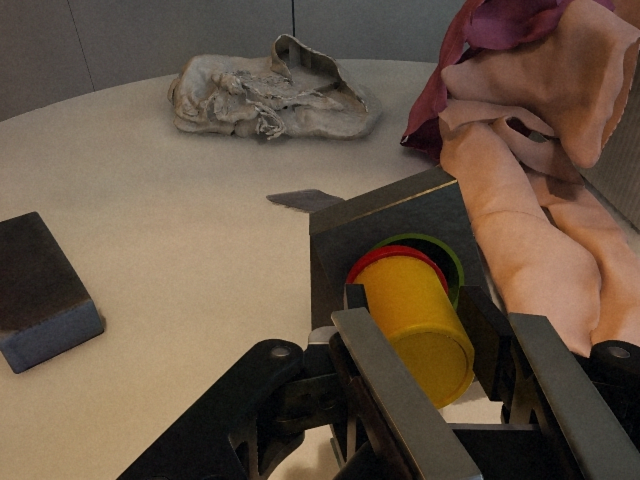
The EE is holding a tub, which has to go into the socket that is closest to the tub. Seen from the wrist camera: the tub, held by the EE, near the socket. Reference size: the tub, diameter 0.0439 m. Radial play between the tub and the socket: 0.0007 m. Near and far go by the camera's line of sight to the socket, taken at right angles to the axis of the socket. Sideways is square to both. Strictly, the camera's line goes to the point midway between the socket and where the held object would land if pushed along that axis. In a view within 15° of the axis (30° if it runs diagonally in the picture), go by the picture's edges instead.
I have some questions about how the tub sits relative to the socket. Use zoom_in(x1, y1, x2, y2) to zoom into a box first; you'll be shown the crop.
zoom_in(280, 150, 530, 400)
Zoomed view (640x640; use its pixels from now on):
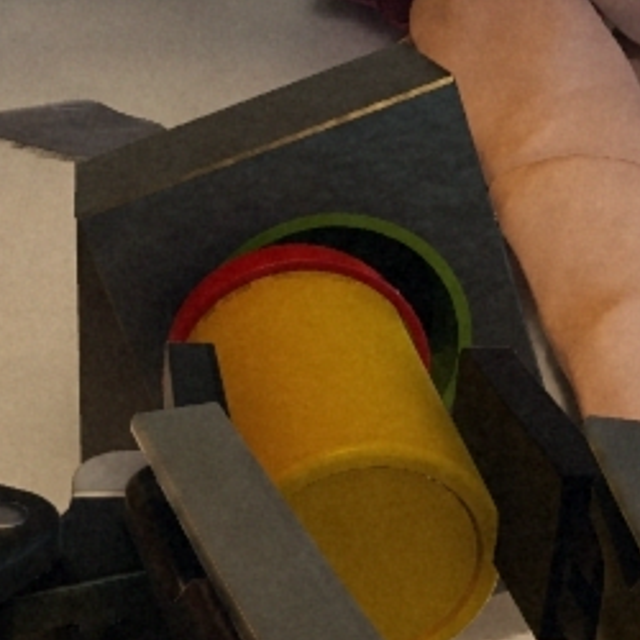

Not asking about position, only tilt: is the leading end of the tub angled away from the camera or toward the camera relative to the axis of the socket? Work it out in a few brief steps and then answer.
If it were straight, the tub would be seen about 27° from end-on
It's seen about 30° from end-on
Its rear end leans 30 - 27 = 3° away from the camera, so its leading end points toward the camera
Final answer: Toward

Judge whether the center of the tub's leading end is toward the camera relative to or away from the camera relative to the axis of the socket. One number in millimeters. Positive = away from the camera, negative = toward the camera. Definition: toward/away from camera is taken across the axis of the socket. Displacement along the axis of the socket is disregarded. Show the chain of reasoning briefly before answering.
Leading end at [286, 354], socket at [328, 350]
Gap along the axis ≈ 1.9 mm
Pushed straight in, it lands at [285, 350]
Its miss has a component of 16.4 px toward the camera
Scale that way ≈ 5.24 px/mm
Offset = 16.4 / 5.24 = 3.1 mm
Final answer: -3.1

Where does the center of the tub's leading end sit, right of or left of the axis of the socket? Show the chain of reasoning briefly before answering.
Leading end at [286, 354], socket at [328, 350]
Gap along the axis ≈ 1.9 mm
Pushed straight in, it lands at [285, 350]
Its miss has a component of 39.5 px left
Scale that way ≈ 5.83 px/mm
Offset = 39.5 / 5.83 = 6.8 mm
Final answer: Left
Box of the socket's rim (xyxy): [198, 226, 458, 465]
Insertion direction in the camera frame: [-0.02, -0.32, 0.95]
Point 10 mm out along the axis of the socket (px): [340, 375]
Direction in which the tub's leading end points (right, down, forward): [-0.03, -0.38, 0.92]
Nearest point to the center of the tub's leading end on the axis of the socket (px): [330, 354]
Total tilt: 4°
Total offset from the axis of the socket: 7.5 mm
